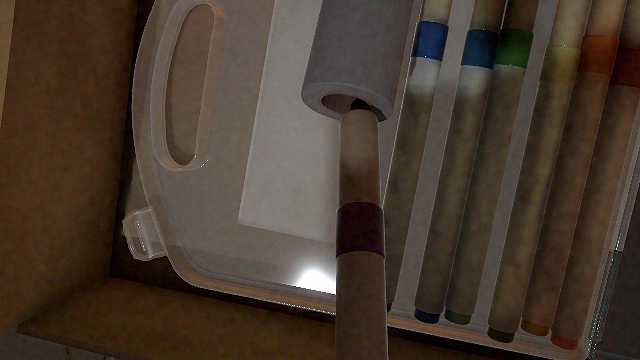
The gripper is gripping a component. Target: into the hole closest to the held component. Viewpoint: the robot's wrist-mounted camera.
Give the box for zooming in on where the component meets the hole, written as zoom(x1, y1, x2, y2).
zoom(250, 50, 470, 270)
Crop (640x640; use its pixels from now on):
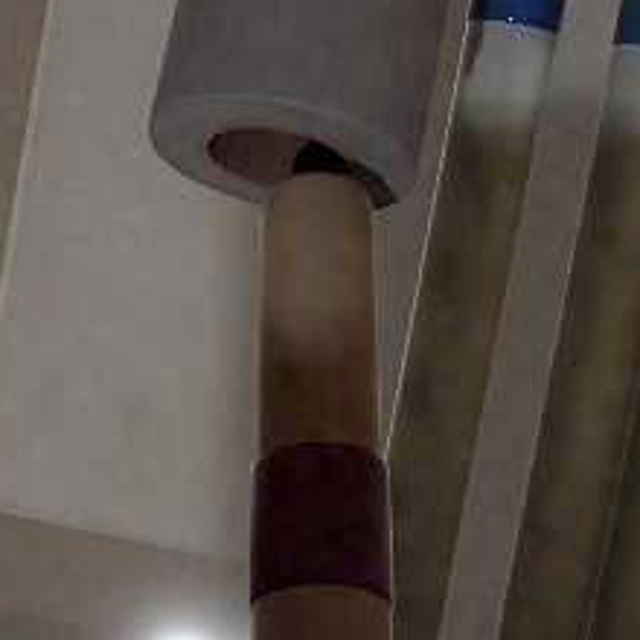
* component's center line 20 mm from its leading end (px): [318, 401]
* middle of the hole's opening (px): [279, 161]
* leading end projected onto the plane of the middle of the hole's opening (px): [324, 159]
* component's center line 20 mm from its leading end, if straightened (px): [271, 419]
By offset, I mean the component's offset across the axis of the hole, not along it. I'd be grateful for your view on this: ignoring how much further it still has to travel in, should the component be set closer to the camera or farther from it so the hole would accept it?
farther
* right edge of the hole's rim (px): [352, 175]
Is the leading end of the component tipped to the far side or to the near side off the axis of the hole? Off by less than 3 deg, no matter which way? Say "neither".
far side
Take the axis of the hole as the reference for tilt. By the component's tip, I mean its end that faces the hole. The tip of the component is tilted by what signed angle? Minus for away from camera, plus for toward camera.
-15.8°
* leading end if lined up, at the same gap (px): [270, 202]
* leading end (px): [316, 200]
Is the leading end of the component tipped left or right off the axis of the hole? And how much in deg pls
9.6 deg left
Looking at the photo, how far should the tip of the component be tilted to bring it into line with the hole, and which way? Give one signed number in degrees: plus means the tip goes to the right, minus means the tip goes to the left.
9.6°
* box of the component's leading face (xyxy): [260, 166, 372, 232]
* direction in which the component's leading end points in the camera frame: [0.03, -0.87, 0.50]
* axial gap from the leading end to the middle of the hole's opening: 4.0 mm
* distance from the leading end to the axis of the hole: 4.6 mm
